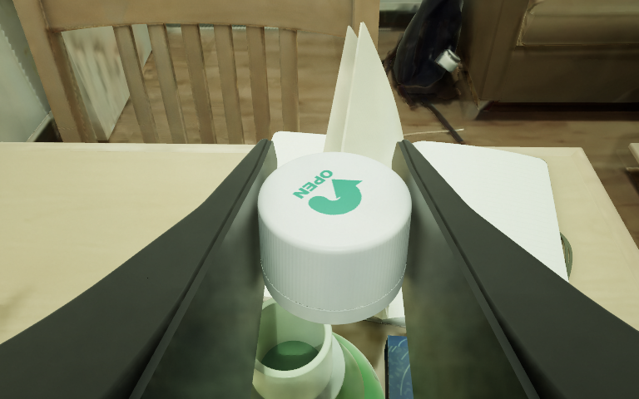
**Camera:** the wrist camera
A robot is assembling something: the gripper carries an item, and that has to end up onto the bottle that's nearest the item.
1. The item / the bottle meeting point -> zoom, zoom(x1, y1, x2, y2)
zoom(210, 59, 550, 399)
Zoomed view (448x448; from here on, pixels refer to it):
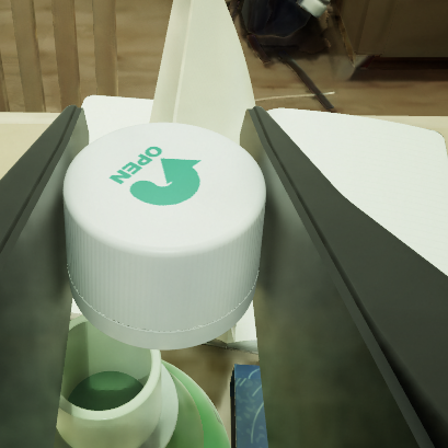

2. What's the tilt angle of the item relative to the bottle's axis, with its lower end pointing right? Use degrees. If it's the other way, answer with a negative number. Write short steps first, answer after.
Lower end at (162, 271)
20 mm back along its center line: (164, 180)
If it were straight, that would be at (162, 188)
The difference has a component of 2.8 px right
At about 6.89 px/mm, that's 2.8 / 6.89 = 0.4 mm
Its tail end leans asin(0.4 / 20) = 1° that way, so its lower end points left
Answer: -1

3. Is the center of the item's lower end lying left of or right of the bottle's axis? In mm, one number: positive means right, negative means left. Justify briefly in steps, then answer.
Lower end at (162, 271), bottle at (101, 361)
Gap along the axis ≈ 34.2 mm
Pushed straight on, it lands at (162, 371)
Its miss has a component of 60.1 px right
Scale that way ≈ 4.81 px/mm
Offset = 60.1 / 4.81 = 12.5 mm
Answer: +12.5

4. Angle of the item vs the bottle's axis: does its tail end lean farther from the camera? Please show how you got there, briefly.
If it were straight, the item would be seen about 36° from end-on
It's seen about 41° from end-on
Its tail end leans 41 - 36 = 5° farther from the camera, so its lower end points closer to the camera
Answer: Yes

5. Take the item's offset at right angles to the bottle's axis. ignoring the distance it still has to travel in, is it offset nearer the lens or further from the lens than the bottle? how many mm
nearer the lens, 3.3 mm

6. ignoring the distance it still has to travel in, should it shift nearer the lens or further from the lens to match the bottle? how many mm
further from the lens, 3.3 mm

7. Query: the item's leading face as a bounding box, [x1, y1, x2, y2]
[69, 208, 256, 350]

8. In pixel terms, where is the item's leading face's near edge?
(173, 350)

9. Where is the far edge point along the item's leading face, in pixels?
(153, 208)

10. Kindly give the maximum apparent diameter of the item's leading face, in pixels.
187

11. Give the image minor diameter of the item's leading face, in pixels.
141

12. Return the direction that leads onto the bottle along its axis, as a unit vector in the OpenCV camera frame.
[0.02, 0.70, 0.71]

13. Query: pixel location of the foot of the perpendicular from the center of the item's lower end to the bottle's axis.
(87, 261)
